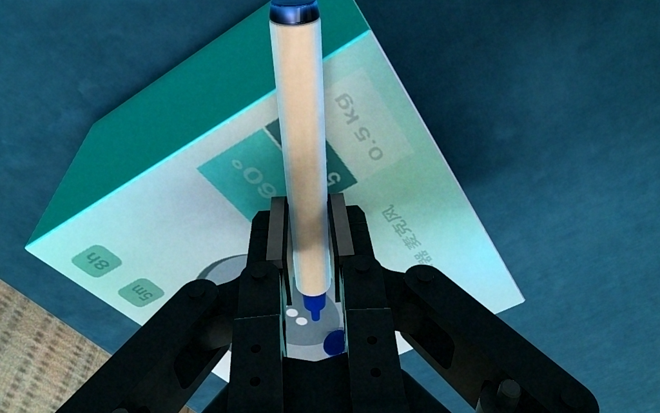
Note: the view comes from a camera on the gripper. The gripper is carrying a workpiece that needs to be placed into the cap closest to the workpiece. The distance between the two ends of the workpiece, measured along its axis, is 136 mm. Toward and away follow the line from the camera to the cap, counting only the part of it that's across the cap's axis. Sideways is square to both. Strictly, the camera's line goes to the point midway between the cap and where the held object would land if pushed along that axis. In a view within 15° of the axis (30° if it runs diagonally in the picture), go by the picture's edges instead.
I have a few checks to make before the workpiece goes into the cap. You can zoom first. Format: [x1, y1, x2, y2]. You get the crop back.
[240, 270, 380, 410]
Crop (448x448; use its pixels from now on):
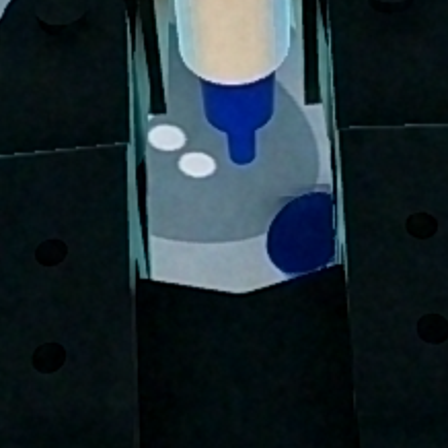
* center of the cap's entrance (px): (307, 232)
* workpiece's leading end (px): (242, 153)
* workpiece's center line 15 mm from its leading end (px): (237, 81)
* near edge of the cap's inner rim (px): (328, 260)
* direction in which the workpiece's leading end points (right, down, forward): [0.03, 0.80, 0.60]
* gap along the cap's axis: 24.3 mm
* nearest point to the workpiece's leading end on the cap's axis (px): (241, 142)
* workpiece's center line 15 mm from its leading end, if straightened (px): (196, 91)
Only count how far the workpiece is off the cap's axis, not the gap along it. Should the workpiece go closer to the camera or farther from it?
Farther
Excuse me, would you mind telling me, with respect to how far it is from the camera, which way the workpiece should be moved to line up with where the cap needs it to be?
Farther from the camera
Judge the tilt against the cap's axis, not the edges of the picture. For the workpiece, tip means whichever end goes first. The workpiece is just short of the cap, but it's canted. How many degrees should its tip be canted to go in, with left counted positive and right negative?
-20°
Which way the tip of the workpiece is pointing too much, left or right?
It points too much to the left.
